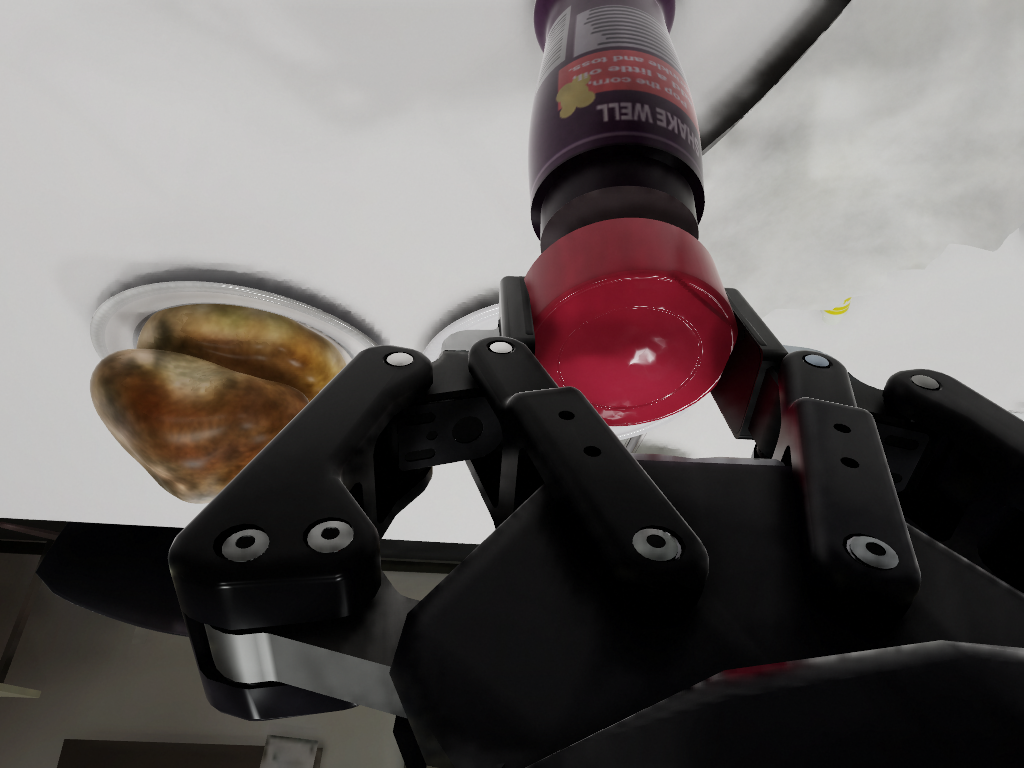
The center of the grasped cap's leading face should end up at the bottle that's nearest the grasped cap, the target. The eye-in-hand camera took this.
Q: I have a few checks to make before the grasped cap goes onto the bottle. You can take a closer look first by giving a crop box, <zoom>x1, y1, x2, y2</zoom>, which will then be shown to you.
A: <zoom>400, 40, 780, 420</zoom>
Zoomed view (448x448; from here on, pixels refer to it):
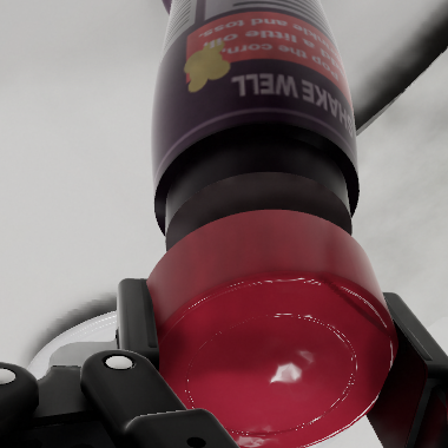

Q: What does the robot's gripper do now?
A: Tilt the grasped cap's tail end 5° left and 12° away from the camera, pivoting on its leading end. Shift the grasped cap 1.2 mm right and 2.9 mm away from the camera. Then guide it straight on.

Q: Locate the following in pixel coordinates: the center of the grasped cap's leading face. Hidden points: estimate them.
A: [256, 309]

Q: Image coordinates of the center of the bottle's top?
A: [257, 242]

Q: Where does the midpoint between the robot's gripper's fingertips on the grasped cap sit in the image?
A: [250, 321]

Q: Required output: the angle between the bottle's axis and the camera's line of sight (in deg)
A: 48

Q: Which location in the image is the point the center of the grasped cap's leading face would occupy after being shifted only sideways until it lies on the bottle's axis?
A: [262, 317]

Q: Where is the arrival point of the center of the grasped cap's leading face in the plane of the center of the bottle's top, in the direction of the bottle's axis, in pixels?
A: [251, 234]
